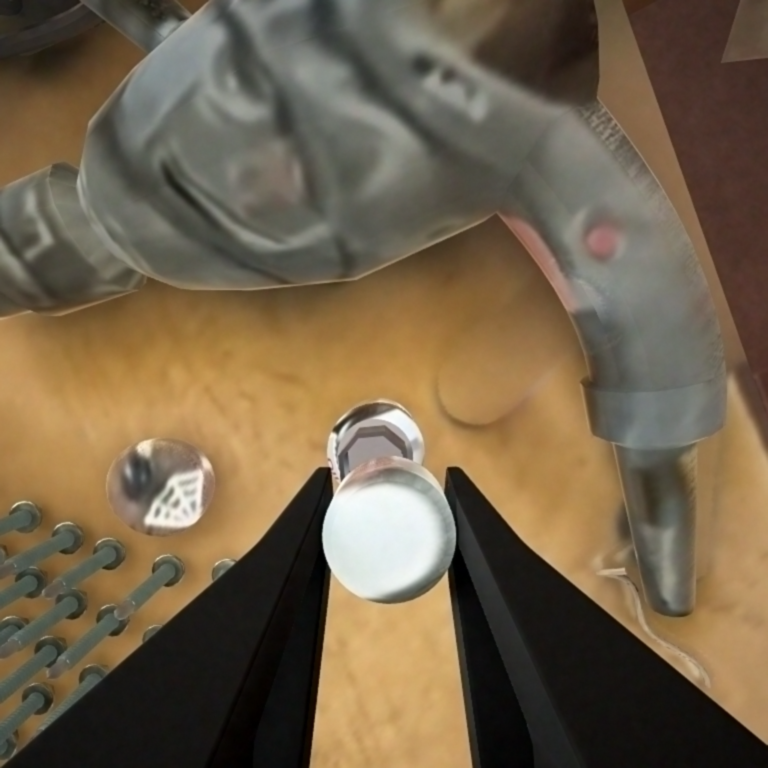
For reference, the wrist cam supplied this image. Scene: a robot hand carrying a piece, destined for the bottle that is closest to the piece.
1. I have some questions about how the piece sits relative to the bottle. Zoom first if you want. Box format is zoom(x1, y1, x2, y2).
zoom(270, 360, 530, 620)
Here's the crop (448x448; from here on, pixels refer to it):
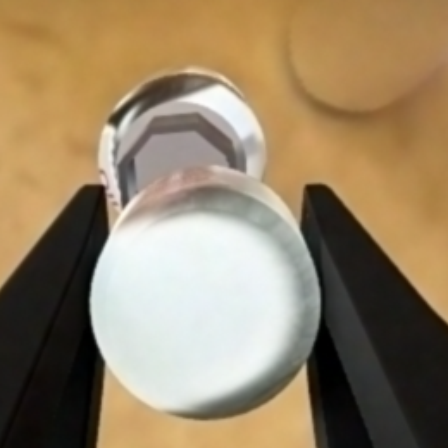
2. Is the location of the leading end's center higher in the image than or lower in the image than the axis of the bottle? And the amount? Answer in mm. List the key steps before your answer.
Leading end at x=206, y=265, bottle at x=178, y=183
Gap along the axis ≈ 28.9 mm
Pushed straight on, it lands at x=205, y=215
Its miss has a component of 31.6 px down in the image
Scale that way ≈ 5.84 px/mm
Offset = 31.6 / 5.84 = 5.4 mm
=> 5.4 mm lower
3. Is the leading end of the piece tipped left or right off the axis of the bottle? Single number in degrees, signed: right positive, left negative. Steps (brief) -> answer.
Leading end at x=206, y=265
20 mm back along its center line: x=205, y=307
If it were straight, that would be at x=207, y=318
The difference has a component of 2.3 px left
At about 9.02 px/mm, that's 2.3 / 9.02 = 0.3 mm
Its rear end leans asin(0.3 / 20) = 1° that way, so its leading end points right
=> 1
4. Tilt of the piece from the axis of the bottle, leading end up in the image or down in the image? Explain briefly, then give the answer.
Leading end at x=206, y=265
20 mm back along its center line: x=205, y=307
If it were straight, that would be at x=207, y=318
The difference has a component of 11.1 px up in the image
At about 8.95 px/mm, that's 11.1 / 8.95 = 1.2 mm
Its rear end leans asin(1.2 / 20) = 3° that way, so its leading end points down in the image
=> down
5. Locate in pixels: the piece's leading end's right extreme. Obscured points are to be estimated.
x=306, y=265
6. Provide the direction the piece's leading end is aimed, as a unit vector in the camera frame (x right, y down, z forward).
[0.02, 0.04, 1.00]
